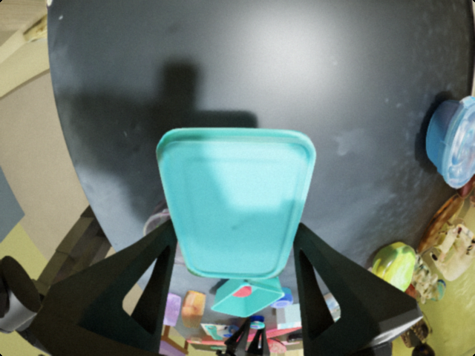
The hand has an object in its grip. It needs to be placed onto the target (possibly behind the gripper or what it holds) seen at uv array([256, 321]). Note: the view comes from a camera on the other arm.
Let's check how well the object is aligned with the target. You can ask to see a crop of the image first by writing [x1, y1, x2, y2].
[190, 256, 290, 356]
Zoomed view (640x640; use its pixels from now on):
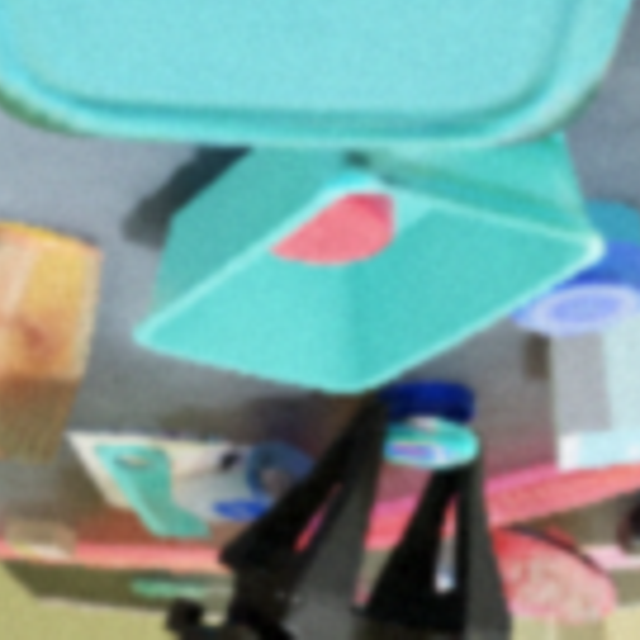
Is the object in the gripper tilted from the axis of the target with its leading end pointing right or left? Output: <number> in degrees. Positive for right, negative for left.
8
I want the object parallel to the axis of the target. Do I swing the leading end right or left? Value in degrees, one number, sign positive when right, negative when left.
-8
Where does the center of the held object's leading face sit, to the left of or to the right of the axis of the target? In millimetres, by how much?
Left, 1 mm
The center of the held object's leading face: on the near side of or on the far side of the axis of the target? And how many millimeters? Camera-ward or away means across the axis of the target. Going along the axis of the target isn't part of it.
Hard to tell from this view: somewhere between 16 mm to the near side and 6 mm to the far side. I'd look again from closer, or from another side.
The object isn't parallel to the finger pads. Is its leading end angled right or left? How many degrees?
Can't tell exactly from this view: somewhere between 20° left and 43° right. I'd look again from closer, or from another side.
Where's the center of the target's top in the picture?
(425, 416)
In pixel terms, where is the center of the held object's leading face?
(423, 435)
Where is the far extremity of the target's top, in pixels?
(426, 431)
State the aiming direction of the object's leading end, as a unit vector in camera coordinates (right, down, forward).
[0.18, -0.47, 0.86]
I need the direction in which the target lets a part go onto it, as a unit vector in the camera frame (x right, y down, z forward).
[0.03, -0.51, 0.86]
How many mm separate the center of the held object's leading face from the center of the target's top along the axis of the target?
7 mm
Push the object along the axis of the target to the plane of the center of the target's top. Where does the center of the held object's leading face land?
(422, 417)
